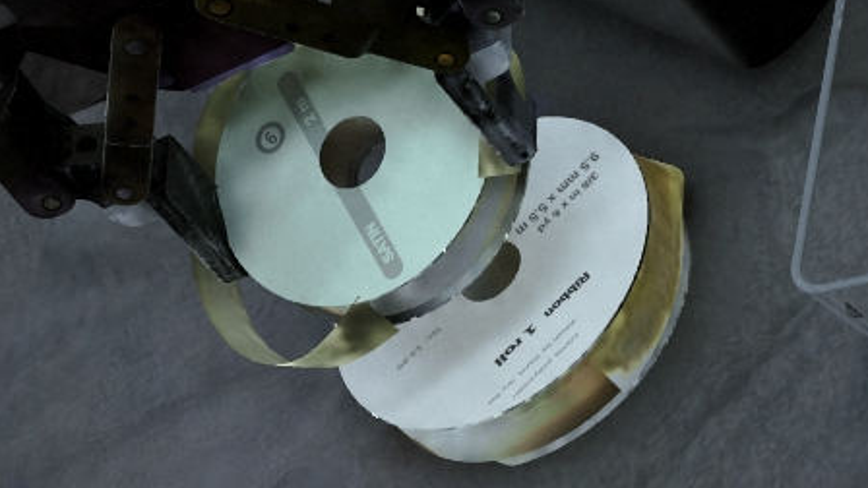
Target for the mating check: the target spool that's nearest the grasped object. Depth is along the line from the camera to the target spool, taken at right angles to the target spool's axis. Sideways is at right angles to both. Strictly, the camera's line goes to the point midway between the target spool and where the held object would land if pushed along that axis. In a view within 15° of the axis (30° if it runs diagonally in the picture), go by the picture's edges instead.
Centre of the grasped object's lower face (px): x=391, y=175
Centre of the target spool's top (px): x=487, y=270
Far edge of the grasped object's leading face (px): x=297, y=88
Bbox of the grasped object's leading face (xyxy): [255, 25, 530, 328]
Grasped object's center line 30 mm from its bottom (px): x=331, y=139
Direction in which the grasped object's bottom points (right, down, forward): [0.48, 0.28, 0.83]
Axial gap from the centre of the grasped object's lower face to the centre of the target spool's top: 45.9 mm
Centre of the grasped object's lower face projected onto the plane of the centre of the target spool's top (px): x=485, y=272

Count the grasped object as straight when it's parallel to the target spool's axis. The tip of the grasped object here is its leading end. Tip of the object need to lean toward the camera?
Yes

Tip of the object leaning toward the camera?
No

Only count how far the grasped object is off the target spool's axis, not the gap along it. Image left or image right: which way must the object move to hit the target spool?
Image right

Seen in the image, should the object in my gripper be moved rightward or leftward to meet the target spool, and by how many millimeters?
Rightward, 0.9 mm

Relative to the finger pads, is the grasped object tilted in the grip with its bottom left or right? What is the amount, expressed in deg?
0°
